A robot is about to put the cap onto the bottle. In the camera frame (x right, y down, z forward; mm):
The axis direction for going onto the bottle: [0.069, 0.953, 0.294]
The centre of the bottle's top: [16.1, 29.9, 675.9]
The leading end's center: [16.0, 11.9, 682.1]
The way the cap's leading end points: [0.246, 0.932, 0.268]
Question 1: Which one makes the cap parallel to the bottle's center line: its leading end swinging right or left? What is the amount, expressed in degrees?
left, 10°

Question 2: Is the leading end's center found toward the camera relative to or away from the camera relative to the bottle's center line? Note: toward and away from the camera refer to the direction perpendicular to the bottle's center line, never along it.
away

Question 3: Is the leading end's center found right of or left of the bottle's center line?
right

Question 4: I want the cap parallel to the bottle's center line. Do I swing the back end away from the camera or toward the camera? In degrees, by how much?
toward, 1°
